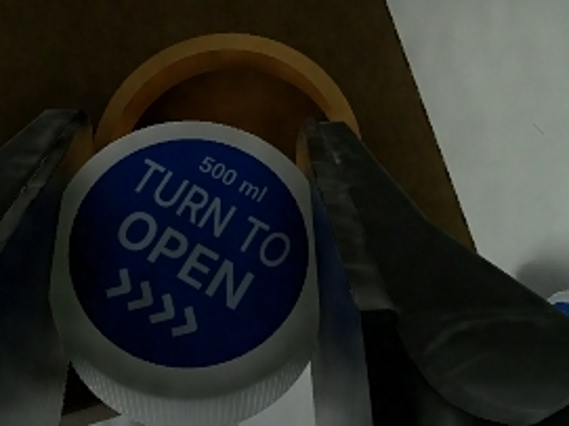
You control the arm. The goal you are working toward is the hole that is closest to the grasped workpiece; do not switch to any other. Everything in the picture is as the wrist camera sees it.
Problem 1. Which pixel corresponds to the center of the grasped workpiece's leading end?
[190, 293]
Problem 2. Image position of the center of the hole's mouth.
[225, 162]
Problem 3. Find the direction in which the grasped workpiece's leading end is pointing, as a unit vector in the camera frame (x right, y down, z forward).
[0.00, 0.51, 0.86]
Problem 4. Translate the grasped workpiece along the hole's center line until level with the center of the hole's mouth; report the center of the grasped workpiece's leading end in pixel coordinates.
[209, 312]
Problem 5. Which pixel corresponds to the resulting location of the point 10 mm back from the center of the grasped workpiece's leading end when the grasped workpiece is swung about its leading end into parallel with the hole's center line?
[179, 281]
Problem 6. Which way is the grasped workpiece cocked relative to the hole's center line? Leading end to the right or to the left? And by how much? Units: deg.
Left, 6 degrees
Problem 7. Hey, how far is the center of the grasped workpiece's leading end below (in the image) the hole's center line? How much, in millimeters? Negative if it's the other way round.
+19.7
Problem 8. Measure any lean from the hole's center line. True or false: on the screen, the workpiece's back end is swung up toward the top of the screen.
True
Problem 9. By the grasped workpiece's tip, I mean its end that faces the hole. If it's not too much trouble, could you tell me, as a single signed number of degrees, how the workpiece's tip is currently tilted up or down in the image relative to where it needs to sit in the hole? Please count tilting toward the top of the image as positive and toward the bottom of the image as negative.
-11°
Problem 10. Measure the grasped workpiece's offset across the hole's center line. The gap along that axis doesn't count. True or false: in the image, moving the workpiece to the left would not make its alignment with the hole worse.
False
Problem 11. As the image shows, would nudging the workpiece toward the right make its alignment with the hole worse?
No
